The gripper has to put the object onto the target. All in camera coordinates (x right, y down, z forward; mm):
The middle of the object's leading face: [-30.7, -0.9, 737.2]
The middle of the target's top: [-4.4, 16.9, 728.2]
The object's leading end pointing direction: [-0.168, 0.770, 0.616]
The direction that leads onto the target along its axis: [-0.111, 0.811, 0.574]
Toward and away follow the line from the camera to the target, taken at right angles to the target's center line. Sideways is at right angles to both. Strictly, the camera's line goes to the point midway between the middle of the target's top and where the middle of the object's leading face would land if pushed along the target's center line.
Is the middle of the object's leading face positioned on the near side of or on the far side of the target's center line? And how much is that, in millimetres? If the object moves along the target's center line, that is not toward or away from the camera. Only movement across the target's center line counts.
16.2 mm to the far side
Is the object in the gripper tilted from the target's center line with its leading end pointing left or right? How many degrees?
3° left
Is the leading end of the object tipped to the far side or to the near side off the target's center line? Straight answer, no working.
far side
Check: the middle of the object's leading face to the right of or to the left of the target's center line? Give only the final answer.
left
